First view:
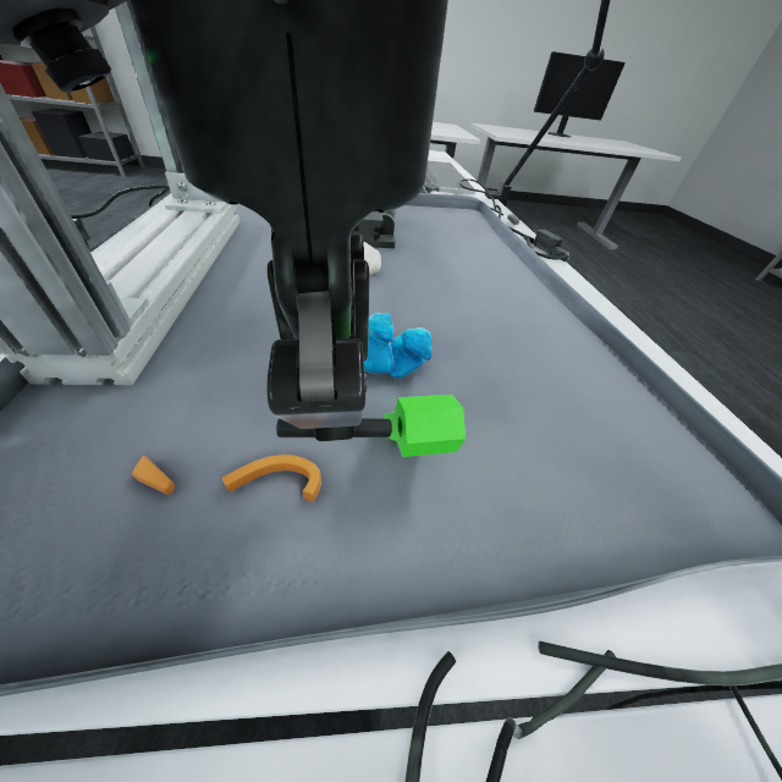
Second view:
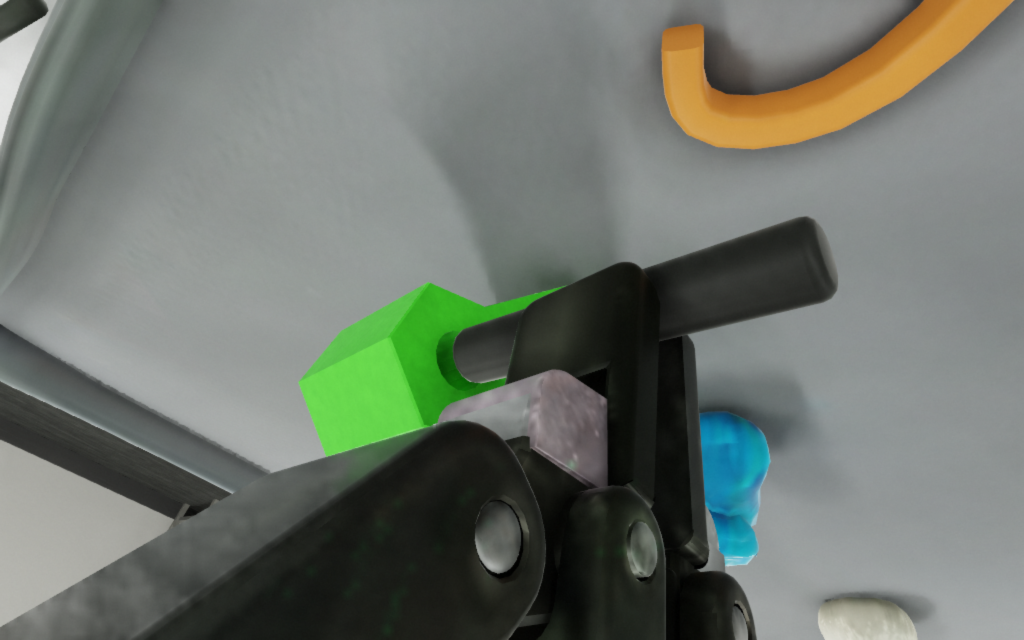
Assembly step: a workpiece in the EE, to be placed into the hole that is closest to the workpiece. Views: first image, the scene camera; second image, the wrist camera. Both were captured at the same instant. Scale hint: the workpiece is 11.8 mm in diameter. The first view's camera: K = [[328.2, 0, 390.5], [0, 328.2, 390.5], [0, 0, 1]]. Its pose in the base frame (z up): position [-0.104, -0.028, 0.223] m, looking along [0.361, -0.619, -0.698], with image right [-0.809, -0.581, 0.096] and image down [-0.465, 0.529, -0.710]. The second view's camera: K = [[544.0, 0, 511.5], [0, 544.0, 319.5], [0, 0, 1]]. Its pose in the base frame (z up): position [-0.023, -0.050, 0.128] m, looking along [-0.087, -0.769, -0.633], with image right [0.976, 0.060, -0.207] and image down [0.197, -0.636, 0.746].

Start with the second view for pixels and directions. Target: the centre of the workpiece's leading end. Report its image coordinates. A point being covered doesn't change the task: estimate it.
[469, 356]

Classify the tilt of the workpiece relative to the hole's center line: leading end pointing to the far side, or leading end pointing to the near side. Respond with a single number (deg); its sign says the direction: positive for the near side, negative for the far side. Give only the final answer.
-1

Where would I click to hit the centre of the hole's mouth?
[460, 360]

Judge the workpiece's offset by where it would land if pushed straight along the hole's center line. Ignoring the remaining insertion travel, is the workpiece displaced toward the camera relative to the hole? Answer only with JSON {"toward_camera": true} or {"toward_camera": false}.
{"toward_camera": true}

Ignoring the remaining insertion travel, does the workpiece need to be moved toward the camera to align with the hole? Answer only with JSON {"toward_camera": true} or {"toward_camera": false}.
{"toward_camera": false}

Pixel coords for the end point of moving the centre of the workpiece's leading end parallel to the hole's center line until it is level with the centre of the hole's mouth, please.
[447, 365]

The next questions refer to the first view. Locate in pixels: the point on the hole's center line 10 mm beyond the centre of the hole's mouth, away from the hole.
[384, 428]

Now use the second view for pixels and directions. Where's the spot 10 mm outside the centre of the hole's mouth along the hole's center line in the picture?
[492, 347]

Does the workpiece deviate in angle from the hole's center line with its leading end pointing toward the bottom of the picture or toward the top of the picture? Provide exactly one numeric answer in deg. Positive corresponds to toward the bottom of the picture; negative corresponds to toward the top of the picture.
-4

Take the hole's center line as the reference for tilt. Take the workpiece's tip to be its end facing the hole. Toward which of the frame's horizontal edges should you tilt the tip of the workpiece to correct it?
Toward the bottom edge

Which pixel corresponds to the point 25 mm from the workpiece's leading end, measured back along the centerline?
[565, 329]

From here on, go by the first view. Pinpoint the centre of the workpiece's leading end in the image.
[390, 427]

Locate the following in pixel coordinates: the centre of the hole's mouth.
[400, 427]

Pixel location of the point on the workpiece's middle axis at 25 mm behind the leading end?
[350, 427]

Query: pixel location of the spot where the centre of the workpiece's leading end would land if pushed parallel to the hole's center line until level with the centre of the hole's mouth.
[401, 427]

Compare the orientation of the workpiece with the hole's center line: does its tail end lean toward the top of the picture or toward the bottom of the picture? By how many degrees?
4° up

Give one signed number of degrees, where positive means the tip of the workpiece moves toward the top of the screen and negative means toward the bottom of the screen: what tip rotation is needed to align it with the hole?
4

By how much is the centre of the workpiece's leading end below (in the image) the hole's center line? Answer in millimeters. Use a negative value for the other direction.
+0.1
